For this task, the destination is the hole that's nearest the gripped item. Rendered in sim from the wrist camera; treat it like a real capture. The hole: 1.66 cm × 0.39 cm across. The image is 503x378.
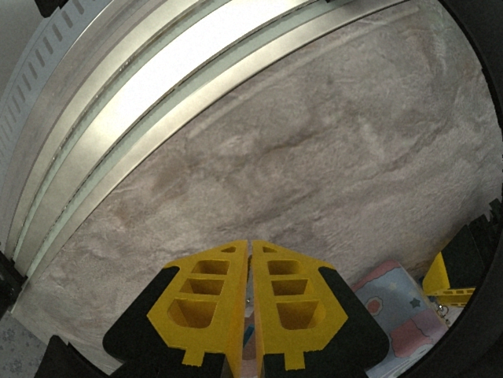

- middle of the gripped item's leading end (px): (245, 306)
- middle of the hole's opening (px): (245, 337)
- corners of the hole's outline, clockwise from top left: (249, 325), (255, 328), (242, 349), (236, 347)
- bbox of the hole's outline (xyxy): [236, 325, 255, 349]
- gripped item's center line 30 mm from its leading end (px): (251, 257)
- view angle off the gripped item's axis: 49 deg
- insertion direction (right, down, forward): [0.00, 0.91, 0.42]
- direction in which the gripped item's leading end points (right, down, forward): [-0.10, 0.98, 0.18]
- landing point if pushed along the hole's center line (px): (246, 329)
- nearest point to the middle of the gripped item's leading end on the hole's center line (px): (244, 315)
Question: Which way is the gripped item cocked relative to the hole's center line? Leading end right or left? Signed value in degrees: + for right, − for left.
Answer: -7
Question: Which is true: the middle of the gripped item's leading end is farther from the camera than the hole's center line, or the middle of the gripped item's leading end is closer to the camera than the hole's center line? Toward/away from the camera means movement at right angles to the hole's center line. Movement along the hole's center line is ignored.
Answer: farther
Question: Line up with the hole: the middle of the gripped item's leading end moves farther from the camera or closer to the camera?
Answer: closer
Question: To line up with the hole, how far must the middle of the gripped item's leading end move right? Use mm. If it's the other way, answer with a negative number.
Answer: -1
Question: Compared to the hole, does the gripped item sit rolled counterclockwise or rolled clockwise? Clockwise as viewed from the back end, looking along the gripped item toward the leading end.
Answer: clockwise
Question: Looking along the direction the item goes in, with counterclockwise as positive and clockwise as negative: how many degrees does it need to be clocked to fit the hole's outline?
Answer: 6°
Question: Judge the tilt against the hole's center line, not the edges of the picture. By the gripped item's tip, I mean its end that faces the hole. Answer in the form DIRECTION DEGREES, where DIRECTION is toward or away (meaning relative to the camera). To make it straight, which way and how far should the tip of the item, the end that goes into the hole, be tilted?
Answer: away 14
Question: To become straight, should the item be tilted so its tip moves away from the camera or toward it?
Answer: It should be tilted so its tip moves away from the camera.
